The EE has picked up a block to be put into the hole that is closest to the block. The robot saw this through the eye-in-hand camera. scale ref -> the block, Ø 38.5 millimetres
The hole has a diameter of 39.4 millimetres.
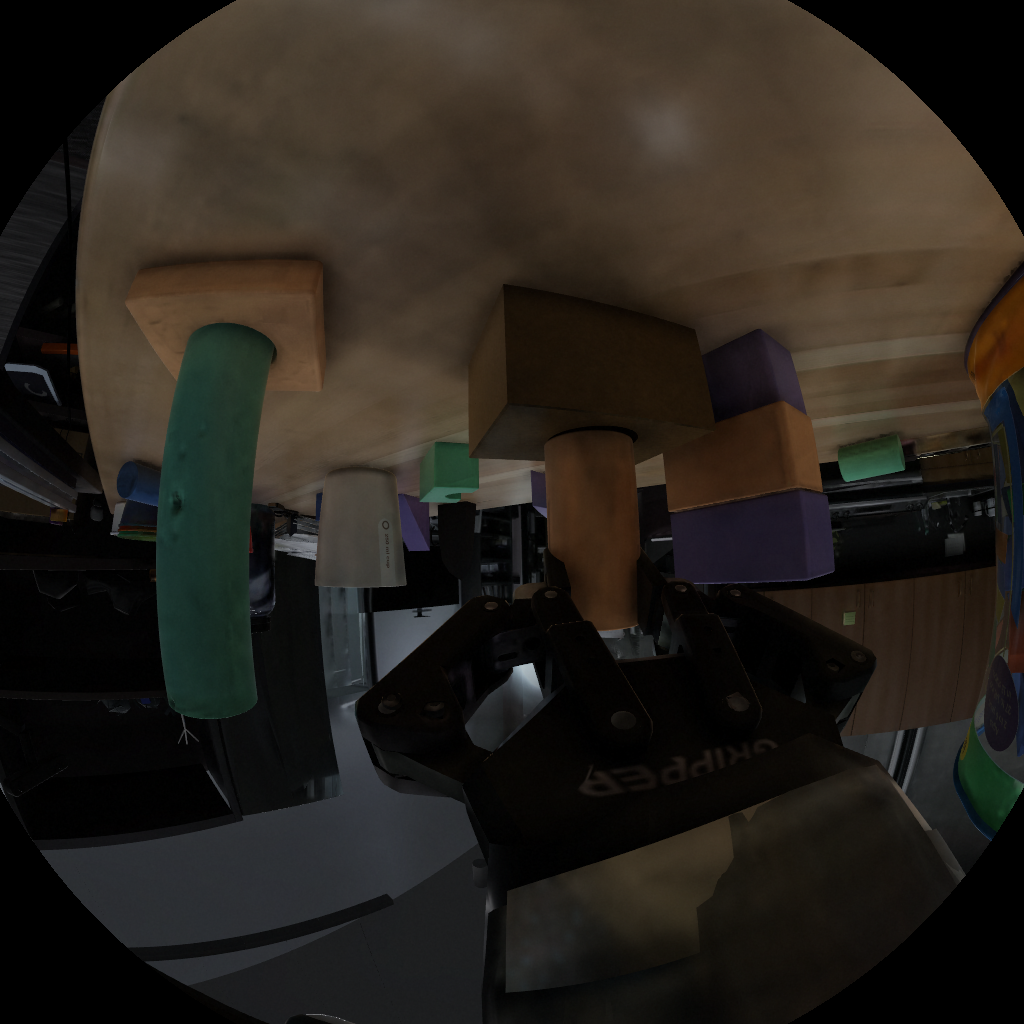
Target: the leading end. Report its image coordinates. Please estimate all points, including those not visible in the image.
(588, 443)
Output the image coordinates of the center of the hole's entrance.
(592, 441)
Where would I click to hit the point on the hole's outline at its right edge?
(638, 438)
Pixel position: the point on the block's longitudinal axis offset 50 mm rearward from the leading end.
(594, 562)
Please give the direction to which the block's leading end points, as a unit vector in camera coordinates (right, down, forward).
[-0.02, -0.99, 0.13]
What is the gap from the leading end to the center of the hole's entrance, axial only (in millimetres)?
0.5 mm
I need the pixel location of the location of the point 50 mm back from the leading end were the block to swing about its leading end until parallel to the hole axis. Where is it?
(596, 562)
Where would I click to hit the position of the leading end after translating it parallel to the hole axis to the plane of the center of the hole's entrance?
(588, 442)
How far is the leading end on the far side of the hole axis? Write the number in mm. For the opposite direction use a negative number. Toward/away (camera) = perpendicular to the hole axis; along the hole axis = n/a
1.8
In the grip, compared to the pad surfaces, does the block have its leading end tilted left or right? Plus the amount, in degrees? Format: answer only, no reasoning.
Left, 0.5°
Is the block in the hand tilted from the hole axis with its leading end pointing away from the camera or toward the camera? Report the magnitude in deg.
Away, 0.2°
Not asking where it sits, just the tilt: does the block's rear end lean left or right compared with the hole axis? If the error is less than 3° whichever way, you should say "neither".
neither
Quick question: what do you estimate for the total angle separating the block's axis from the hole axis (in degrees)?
0.7°
